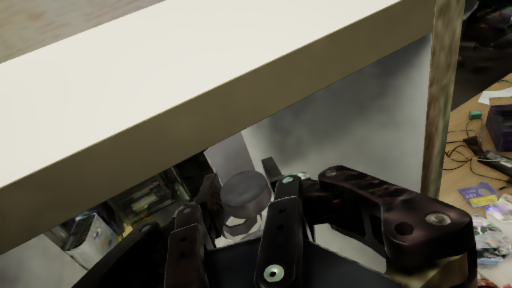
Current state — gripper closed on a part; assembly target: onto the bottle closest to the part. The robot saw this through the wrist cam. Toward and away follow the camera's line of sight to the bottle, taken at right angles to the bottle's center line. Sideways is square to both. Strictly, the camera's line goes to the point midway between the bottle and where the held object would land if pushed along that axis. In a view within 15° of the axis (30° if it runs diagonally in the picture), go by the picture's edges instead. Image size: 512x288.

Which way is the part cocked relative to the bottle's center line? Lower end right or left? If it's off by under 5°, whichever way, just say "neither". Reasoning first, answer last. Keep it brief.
Lower end at (248, 199)
10 mm back along its center line: (243, 188)
If it were straight, that would be at (243, 188)
The difference has a component of 0.2 px left
At about 1.78 px/mm, that's 0.2 / 1.78 = 0.1 mm
Its tail end leans asin(0.1 / 10) = 1° that way, so its lower end points right
Answer: neither
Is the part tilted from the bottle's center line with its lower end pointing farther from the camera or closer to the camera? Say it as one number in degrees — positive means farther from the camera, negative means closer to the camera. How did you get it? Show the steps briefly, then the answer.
If it were straight, the part would be seen about 46° from end-on
It's seen about 46° from end-on
Its tail end leans 46 - 46 = 0°
Answer: 0
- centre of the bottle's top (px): (235, 212)
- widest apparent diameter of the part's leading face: 48 px
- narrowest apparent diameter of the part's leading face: 33 px
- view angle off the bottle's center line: 45°
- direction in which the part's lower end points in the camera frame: [0.29, 0.78, 0.56]
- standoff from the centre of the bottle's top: 3.1 mm
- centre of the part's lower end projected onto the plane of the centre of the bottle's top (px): (250, 203)
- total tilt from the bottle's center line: 1°
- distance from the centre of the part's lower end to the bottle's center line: 9.8 mm
